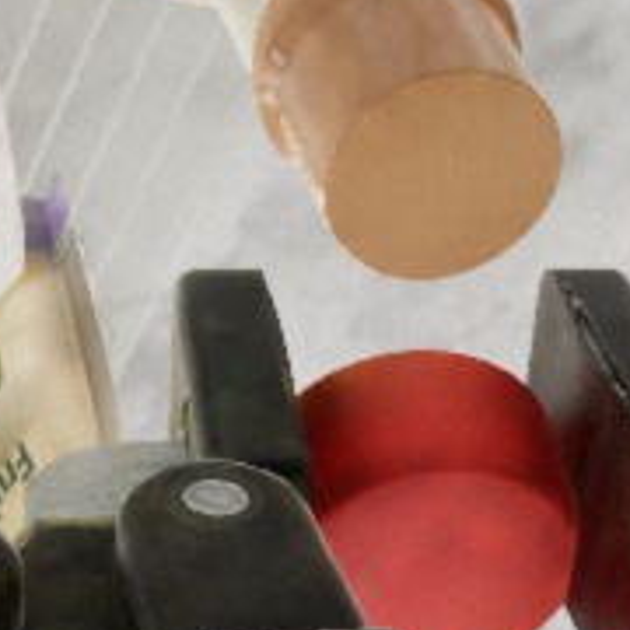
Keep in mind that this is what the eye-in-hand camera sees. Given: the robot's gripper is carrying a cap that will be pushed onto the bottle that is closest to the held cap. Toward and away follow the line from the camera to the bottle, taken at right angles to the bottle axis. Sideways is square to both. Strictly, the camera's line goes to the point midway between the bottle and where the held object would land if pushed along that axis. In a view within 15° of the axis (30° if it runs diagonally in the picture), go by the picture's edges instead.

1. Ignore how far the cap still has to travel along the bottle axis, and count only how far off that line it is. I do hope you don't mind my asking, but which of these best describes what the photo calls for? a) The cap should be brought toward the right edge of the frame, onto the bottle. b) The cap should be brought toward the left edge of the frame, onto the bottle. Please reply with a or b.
a
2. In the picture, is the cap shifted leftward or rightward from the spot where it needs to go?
It's shifted leftward.
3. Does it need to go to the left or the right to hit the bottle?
right
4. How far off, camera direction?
2 mm too far from the camera.
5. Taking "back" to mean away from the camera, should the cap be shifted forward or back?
forward
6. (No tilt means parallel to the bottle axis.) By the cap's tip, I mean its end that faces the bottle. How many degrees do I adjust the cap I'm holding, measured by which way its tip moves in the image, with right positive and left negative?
-8°
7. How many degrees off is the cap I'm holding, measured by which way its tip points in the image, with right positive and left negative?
8°
